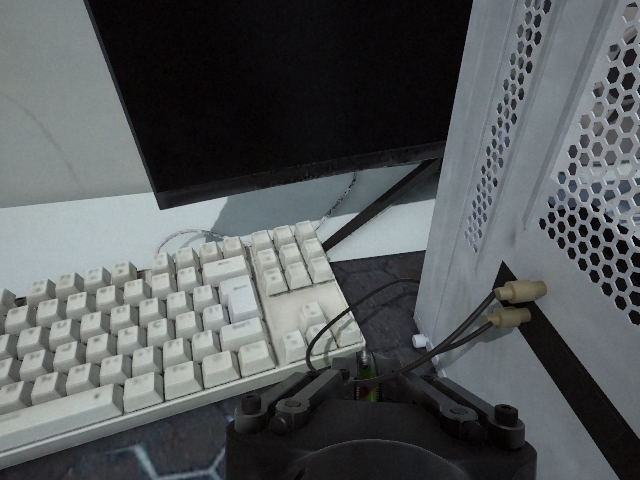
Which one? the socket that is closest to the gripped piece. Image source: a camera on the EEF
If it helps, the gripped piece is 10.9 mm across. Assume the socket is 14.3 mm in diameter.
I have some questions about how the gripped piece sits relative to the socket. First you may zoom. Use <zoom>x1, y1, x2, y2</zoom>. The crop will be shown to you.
<zoom>300, 320, 400, 420</zoom>
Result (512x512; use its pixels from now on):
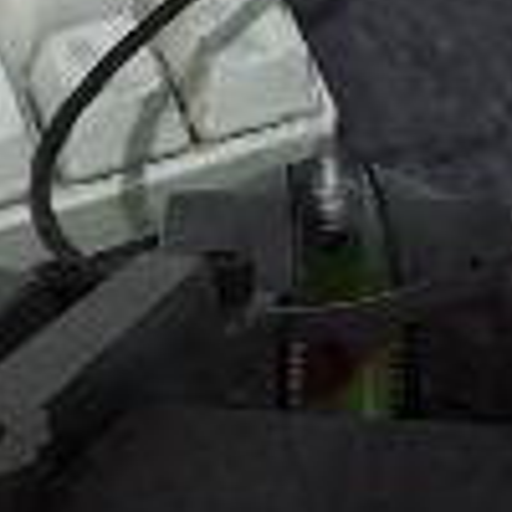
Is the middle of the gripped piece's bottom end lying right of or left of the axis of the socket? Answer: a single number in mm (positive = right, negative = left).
2.3
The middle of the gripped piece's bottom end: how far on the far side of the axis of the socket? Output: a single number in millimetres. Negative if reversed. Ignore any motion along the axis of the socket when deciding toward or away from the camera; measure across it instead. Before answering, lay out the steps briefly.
Lower end at [326, 220], socket at [298, 341]
Gap along the axis ≈ 12.1 mm
Pushed straight in, it lands at [322, 278]
Its miss has a component of 65.3 px away from the camera
Scale that way ≈ 7.71 px/mm
Offset = 65.3 / 7.71 = 8.5 mm
Final answer: 8.5
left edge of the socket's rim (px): [236, 334]
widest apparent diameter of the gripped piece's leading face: 96 px
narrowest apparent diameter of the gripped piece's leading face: 78 px
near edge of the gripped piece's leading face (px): [323, 260]
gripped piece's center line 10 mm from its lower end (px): [329, 163]
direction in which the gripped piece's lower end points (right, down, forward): [0.02, 0.82, 0.57]
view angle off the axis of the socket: 30°
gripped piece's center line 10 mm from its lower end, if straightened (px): [329, 170]
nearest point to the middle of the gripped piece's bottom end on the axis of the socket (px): [301, 284]
